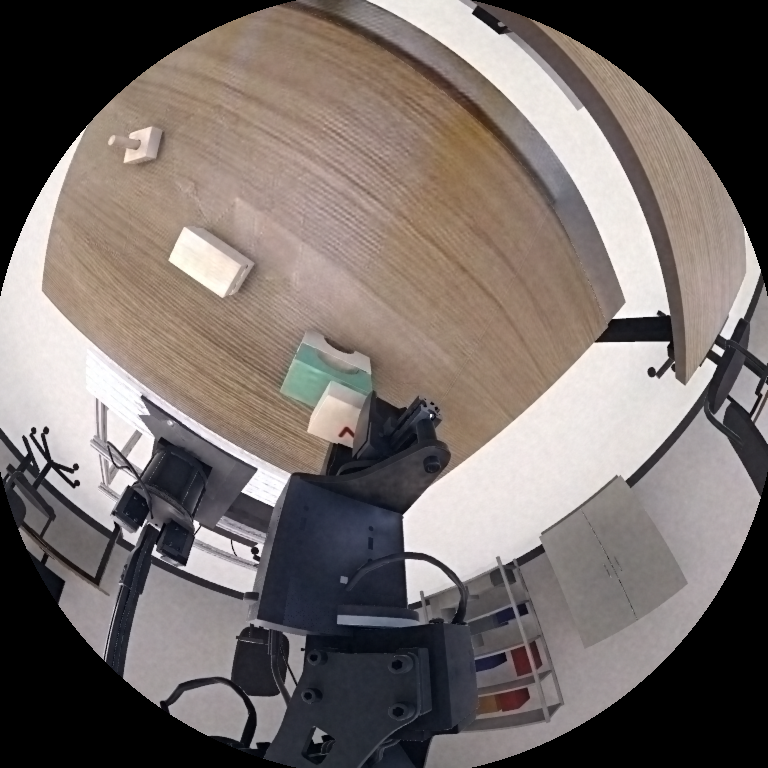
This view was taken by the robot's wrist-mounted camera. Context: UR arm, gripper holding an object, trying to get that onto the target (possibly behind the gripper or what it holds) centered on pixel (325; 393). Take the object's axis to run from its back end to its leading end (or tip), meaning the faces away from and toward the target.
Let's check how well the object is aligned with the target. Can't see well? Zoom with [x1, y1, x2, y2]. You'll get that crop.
[210, 200, 520, 510]
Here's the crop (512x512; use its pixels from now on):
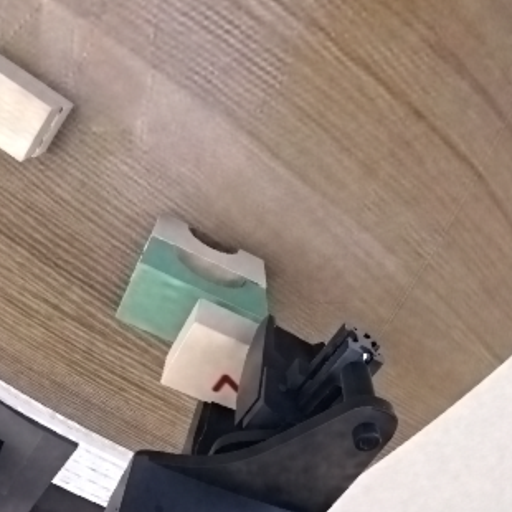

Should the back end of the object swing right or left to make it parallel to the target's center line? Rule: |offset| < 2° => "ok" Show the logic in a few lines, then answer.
Leading end at (259, 360)
10 mm back along its center line: (259, 379)
If it were straight, that would be at (260, 379)
The difference has a component of 1.5 px left
At about 2.92 px/mm, that's 1.5 / 2.92 = 0.5 mm
Its back end leans asin(0.5 / 10) = 3° that way, so its leading end points right
=> right

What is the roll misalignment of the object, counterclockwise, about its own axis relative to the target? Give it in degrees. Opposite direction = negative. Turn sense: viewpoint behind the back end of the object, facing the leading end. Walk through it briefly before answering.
Across its leading end, its midline runs from (182, 327) to (327, 390)
Matched to the target, that would run from (182, 326) to (327, 390)
So it's rolled about 0°
=> 0

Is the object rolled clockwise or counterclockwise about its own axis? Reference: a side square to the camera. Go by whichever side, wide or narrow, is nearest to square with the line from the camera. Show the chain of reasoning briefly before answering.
Across its leading end, its midline runs from (182, 327) to (327, 390)
Square to the camera, that would run from (176, 359) to (342, 360)
So it's rolled about 29° clockwise
=> clockwise

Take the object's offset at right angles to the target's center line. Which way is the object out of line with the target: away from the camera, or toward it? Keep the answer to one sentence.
It is out of line toward the camera.

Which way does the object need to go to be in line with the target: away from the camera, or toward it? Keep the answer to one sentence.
It needs to go away from the camera.
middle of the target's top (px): (190, 320)
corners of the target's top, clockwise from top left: (139, 261), (270, 321), (236, 370), (113, 318)
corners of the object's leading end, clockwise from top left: (200, 295), (350, 364), (306, 413), (166, 355)
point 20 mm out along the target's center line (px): (186, 348)
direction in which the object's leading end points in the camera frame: [-0.05, -0.54, 0.84]
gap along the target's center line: 35.7 mm
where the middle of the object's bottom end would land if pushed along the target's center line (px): (255, 307)
